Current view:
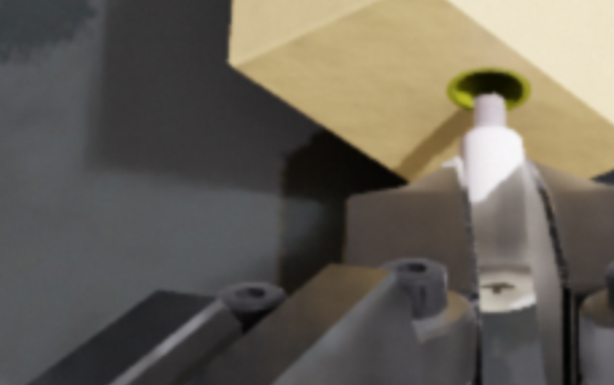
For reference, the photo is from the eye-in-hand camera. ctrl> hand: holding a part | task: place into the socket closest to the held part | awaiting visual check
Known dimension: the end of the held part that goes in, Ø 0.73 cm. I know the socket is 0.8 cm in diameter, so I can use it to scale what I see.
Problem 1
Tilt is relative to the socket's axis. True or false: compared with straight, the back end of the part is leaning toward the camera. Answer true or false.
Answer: false

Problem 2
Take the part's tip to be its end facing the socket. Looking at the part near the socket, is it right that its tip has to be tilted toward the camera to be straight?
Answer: No

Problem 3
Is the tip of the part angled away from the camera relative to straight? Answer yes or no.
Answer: no
